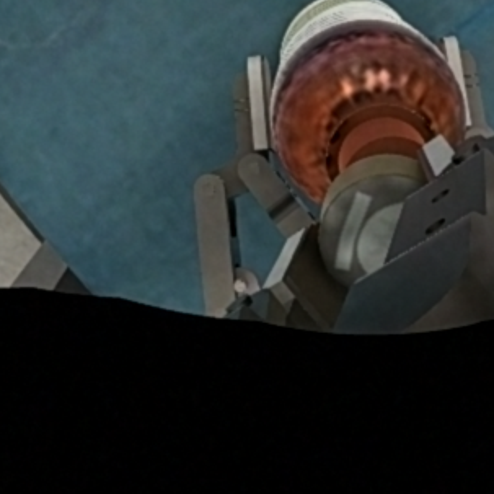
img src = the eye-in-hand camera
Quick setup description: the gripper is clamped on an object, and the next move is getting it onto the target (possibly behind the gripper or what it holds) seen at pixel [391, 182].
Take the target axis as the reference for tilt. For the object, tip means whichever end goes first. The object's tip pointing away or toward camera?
away
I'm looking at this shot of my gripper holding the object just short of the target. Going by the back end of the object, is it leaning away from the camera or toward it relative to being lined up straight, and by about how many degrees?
Toward the camera, 10.5°
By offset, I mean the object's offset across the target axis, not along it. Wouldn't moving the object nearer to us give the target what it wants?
Yes
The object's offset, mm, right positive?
-3.5 mm
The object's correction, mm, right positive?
3.5 mm
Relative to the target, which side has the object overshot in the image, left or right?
Left
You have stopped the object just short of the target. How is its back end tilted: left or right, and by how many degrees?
Left, 3.9°
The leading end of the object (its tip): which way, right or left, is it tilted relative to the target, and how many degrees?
Right, 3.9°
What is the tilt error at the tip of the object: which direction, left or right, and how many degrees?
Right, 3.9°
